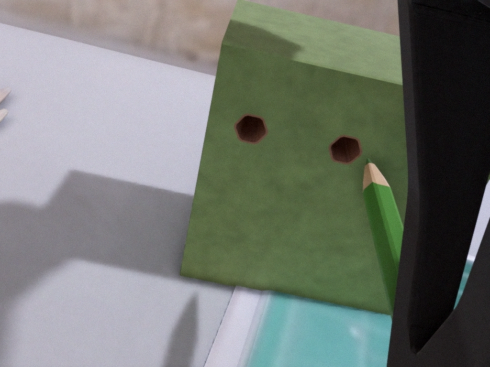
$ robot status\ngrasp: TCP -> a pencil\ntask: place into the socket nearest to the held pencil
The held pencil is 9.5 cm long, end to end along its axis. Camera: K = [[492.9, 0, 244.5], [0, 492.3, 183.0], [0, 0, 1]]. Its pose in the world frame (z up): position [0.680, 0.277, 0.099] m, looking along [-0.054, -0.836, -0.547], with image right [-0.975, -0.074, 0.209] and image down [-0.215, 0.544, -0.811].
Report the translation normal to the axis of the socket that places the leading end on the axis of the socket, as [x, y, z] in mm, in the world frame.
[6.4, 0.0, -0.5]

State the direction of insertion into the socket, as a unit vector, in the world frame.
[0.00, -1.00, 0.00]

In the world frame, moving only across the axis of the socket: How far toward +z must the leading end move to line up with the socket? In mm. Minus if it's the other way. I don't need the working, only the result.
-0.5

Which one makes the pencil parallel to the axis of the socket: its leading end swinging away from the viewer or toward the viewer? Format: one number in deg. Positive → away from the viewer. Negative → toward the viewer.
-1

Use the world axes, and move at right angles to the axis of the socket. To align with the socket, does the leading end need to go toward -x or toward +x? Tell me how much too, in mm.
+x, 6.4 mm

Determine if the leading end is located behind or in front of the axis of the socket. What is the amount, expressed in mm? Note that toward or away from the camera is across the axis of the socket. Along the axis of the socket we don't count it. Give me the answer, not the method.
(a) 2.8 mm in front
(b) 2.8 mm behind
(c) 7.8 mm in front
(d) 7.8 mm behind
b

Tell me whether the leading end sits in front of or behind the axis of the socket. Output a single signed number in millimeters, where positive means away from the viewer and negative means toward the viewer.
+2.8
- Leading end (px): (367,158)
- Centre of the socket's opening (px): (345,149)
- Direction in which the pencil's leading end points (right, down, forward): [0.08, -0.53, 0.85]
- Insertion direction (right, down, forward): [0.07, -0.54, 0.84]
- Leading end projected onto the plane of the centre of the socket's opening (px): (366,153)
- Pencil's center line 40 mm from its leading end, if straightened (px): (390,245)
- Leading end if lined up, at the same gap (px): (346,155)
